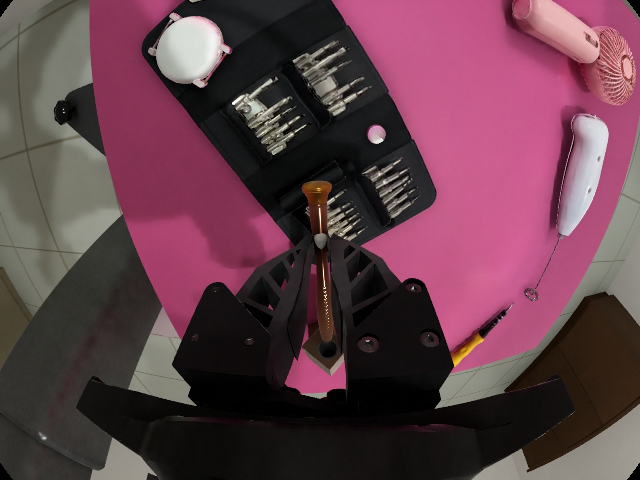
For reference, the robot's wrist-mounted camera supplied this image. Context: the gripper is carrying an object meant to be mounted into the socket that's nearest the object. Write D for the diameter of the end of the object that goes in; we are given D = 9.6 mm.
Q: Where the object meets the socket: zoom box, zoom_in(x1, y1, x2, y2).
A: zoom_in(260, 290, 360, 390)
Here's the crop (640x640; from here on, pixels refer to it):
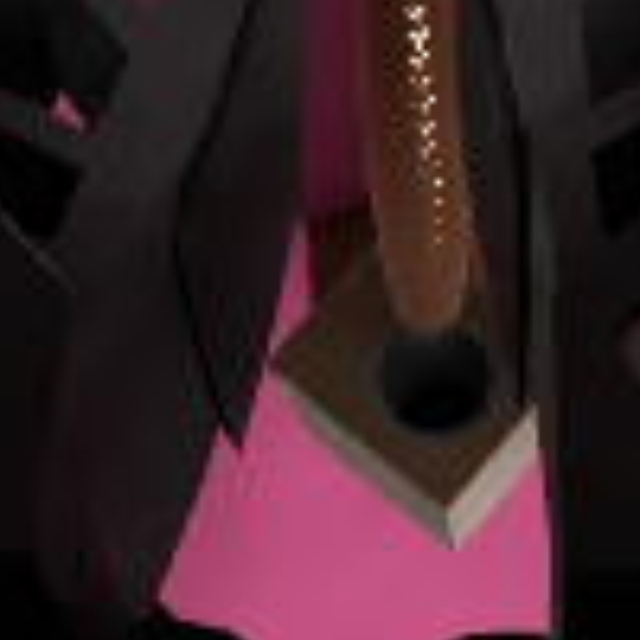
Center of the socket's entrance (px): x=435, y=377
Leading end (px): x=429, y=315
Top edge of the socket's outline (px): x=434, y=323
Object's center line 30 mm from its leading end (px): x=411, y=69
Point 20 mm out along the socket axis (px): x=429, y=340
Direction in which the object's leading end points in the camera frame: [0.07, 0.92, 0.39]
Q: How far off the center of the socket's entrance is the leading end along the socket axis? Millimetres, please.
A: Can't tell exactly when looking along the axis: probably 0 to 17 mm. A look from the side would help.
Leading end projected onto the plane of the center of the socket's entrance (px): x=431, y=333
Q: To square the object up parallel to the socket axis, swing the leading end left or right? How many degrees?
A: Left, 1.2°
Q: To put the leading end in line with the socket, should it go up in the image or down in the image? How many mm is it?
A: Down, 5 mm
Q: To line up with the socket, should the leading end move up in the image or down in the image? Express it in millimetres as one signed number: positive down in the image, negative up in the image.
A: 5
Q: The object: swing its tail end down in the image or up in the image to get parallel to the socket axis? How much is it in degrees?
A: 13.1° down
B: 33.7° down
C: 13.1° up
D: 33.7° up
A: B
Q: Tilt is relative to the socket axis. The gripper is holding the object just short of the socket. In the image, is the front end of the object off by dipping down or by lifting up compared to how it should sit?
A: down
